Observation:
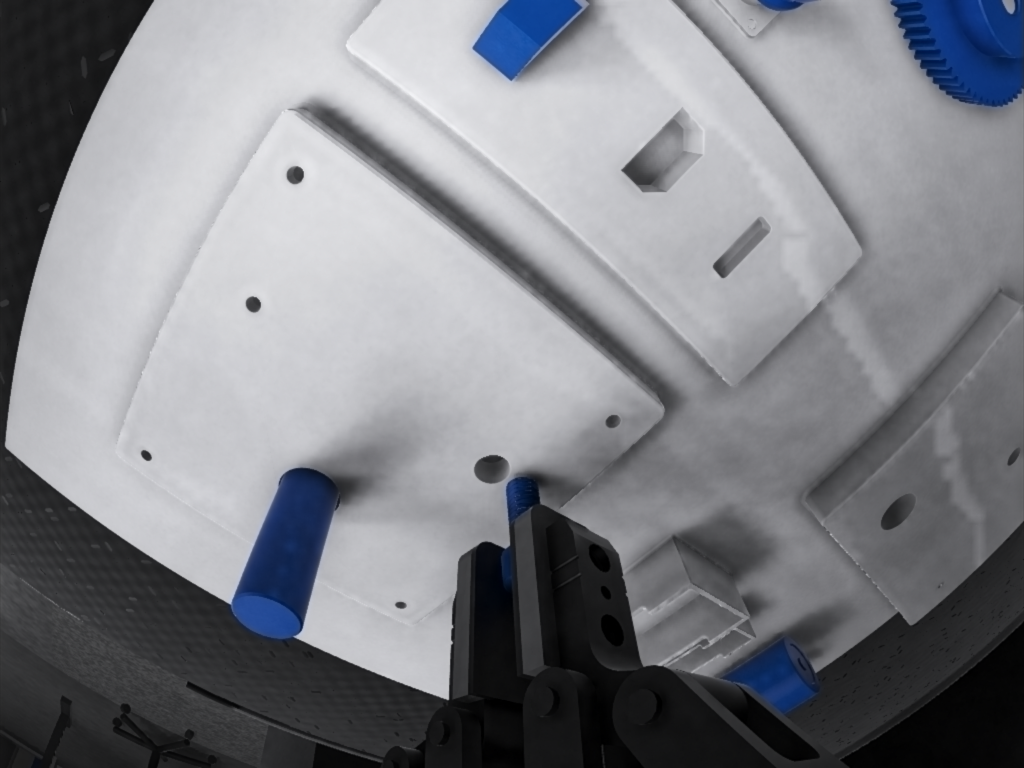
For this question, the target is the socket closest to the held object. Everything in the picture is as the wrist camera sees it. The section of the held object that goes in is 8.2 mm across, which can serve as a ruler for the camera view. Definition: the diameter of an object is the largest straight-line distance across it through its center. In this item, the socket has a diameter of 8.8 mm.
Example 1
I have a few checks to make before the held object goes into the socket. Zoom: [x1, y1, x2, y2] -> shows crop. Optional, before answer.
[410, 420, 580, 590]
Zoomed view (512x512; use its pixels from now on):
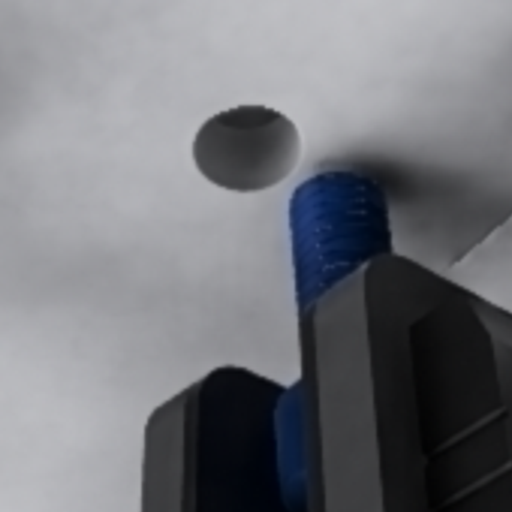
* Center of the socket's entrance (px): (248, 150)
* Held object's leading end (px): (336, 199)
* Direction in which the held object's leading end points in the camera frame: [-0.07, -0.64, 0.77]
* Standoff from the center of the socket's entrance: 1.5 mm
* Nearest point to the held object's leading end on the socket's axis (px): (248, 161)
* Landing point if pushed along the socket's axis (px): (335, 188)

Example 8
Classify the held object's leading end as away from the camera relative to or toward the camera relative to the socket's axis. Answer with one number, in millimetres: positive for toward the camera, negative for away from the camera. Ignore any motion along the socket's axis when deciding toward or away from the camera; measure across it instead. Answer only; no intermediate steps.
-5.0

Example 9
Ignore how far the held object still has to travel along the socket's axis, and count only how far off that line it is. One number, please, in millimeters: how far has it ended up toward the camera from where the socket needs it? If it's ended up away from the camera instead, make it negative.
-5.0 mm

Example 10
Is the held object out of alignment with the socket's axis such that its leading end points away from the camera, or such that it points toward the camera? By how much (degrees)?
11° toward

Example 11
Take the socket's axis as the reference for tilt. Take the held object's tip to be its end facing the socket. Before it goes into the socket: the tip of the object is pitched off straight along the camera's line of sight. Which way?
Toward the lens
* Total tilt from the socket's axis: 11°
